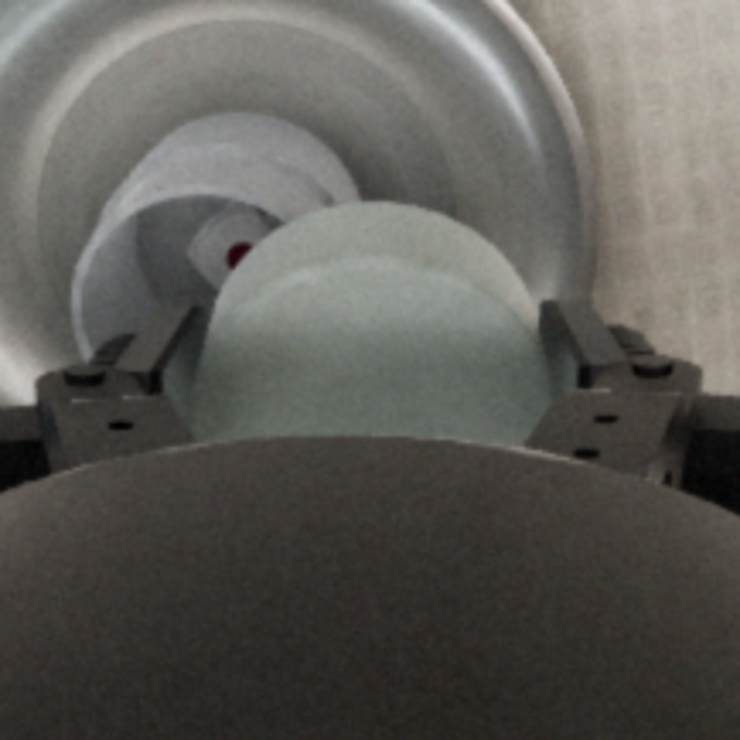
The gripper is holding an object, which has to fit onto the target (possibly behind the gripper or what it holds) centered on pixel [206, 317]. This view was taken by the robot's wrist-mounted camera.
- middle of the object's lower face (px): (373, 352)
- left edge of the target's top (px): (71, 283)
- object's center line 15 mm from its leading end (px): (372, 399)
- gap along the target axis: 0.004 m
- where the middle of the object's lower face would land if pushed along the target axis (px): (373, 342)

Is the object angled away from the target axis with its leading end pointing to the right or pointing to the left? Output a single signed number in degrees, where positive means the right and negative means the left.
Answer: -2

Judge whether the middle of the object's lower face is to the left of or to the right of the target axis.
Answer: right

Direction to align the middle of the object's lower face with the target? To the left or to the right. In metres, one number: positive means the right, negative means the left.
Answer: -0.027

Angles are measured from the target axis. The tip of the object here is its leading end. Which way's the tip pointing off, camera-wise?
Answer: Toward the camera.

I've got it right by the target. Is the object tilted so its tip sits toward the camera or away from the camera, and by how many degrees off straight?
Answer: Tip toward the camera, 6°
